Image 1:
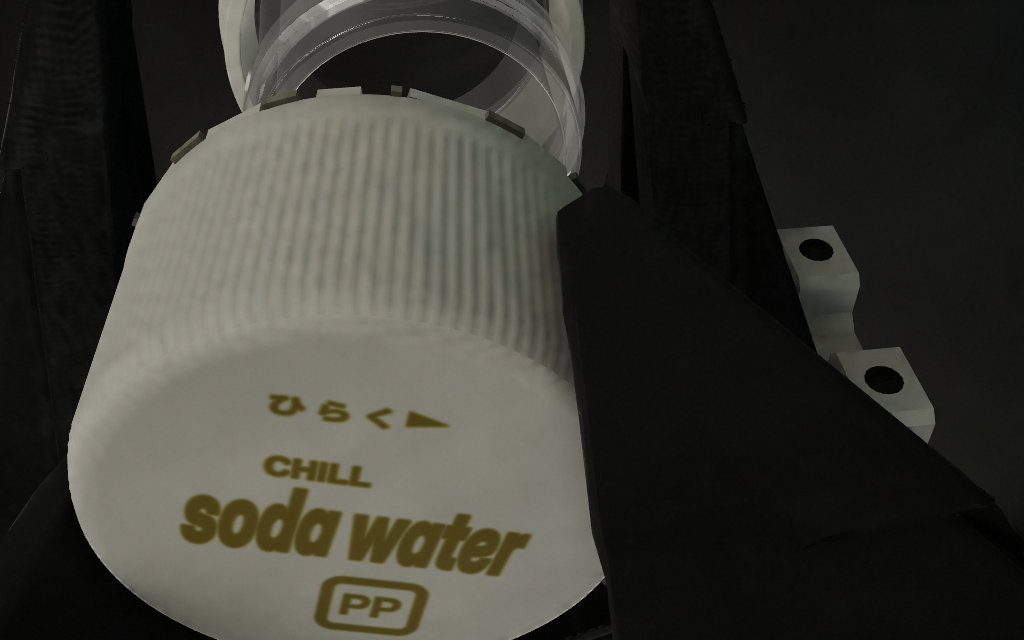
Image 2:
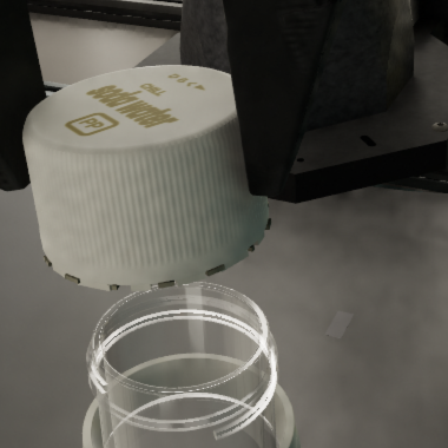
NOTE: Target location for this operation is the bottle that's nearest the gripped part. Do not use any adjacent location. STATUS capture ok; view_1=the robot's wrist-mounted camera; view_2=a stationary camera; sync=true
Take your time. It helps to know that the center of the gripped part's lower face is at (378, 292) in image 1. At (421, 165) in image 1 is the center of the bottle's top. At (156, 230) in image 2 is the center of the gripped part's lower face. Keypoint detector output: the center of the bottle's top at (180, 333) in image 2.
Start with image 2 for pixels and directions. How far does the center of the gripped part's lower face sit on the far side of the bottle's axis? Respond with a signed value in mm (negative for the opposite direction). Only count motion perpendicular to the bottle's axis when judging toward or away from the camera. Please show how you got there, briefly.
Image 2: leading end at (156, 230), bottle at (180, 333)
Image 1: leading end at (378, 292), bottle at (421, 165)
Let g be the gap along the axis, d the offset away from image 2's camera, and s the offset to the right in image 2
s ≈ -1.9 mm
In image 2 it looks 13.6 mm out along the axis: 0.79 g + 0.61 d = 13.6
In image 1 it looks 7.7 mm out along the axis: 0.57 g - 0.57 d - 0.59 s = 7.7
Solving: g = 14.7 mm, d = 3.2 mm
So: 3.2
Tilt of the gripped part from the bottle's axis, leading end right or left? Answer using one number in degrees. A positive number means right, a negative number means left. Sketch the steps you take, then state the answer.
Leading end at (156, 230)
10 mm back along its center line: (145, 162)
If it were straight, that would be at (149, 164)
The difference has a component of 3.9 px left
At about 7.75 px/mm, that's 3.9 / 7.75 = 0.5 mm
Its rear end leans asin(0.5 / 10) = 3° that way, so its leading end points right
So: 3
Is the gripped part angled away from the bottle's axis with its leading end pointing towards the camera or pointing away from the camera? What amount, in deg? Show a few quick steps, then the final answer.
If it were straight, the gripped part would be seen about 58° from end-on
It's seen about 62° from end-on
Its rear end leans 62 - 58 = 4° away from the camera, so its leading end points towards the camera
So: Towards, 4°
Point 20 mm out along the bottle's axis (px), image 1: (442, 353)
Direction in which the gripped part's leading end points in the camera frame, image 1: [-0.04, -0.67, 0.74]
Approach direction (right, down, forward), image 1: [-0.13, -0.68, 0.73]
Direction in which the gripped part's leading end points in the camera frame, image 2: [0.13, 0.92, 0.37]
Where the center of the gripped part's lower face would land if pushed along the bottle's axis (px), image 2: (165, 319)
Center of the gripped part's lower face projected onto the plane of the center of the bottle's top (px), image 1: (370, 161)
